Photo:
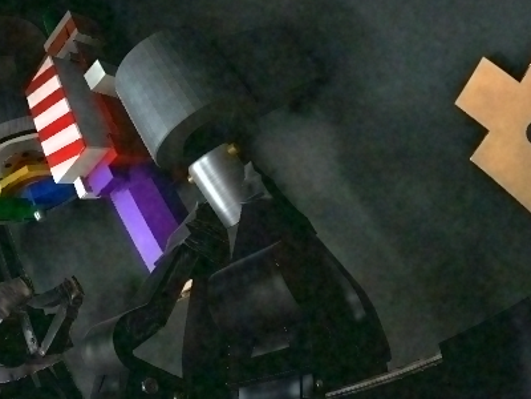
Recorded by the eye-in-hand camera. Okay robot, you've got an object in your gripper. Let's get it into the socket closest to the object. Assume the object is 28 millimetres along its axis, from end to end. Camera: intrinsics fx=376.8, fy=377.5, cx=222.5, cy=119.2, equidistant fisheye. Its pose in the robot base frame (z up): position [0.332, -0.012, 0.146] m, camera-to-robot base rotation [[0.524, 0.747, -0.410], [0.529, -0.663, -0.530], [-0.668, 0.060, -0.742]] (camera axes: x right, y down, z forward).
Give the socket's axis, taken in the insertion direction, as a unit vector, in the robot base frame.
[-1.00, 0.00, 0.00]
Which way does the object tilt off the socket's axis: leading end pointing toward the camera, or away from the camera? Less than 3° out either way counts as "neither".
Toward
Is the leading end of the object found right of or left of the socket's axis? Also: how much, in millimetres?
4.6 mm left
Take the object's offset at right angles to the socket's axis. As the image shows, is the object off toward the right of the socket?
No
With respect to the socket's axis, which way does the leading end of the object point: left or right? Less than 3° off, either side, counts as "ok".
ok
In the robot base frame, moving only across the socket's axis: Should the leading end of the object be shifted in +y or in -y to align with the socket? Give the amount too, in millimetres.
4.8 mm +y
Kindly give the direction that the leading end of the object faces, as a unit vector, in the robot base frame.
[-0.96, 0.17, 0.20]
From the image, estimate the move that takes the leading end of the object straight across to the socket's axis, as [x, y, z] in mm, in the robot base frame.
[0.0, 4.8, -1.4]
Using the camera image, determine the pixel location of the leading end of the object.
(207, 155)
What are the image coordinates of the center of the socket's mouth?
(207, 135)
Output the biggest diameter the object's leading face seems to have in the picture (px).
48
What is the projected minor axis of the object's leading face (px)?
5
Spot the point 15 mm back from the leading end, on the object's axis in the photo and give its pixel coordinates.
(228, 187)
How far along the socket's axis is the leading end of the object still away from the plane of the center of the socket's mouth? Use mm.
6.3 mm
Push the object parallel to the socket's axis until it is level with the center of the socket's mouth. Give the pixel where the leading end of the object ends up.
(199, 143)
